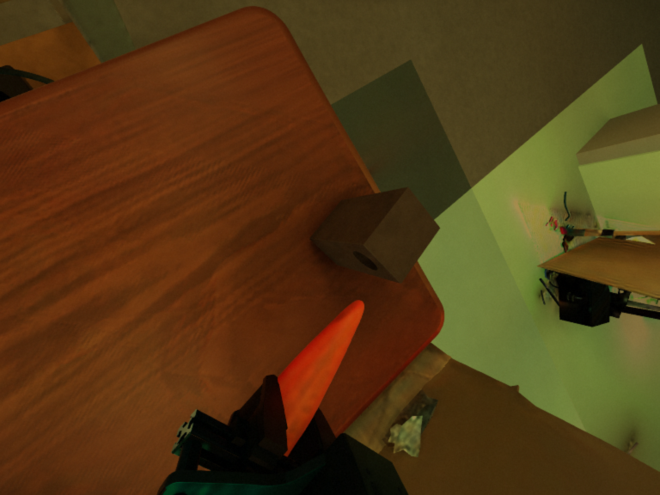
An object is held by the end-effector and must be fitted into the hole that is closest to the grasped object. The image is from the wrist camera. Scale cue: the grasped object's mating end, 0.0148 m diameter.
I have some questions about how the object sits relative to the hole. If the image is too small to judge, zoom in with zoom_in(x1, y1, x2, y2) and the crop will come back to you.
zoom_in(310, 220, 470, 380)
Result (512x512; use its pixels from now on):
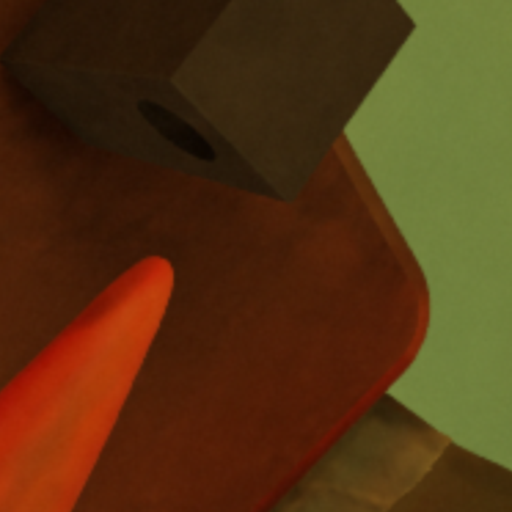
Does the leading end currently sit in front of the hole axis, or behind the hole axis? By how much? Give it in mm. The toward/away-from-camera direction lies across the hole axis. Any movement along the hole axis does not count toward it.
1 mm in front
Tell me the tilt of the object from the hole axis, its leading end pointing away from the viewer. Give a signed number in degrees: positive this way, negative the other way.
+1
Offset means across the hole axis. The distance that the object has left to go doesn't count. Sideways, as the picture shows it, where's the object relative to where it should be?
Too far right
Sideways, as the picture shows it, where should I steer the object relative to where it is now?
Further left
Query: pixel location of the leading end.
(165, 260)
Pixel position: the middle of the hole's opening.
(175, 130)
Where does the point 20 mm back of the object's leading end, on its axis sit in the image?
(101, 350)
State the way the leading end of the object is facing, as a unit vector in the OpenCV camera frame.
[0.61, -0.76, 0.24]
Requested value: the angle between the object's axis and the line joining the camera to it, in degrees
81
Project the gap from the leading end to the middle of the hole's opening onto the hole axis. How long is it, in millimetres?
21 mm
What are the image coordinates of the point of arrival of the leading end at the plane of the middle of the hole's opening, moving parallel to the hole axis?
(231, 170)
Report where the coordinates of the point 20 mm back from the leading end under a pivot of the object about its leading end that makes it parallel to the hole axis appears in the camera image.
(100, 349)
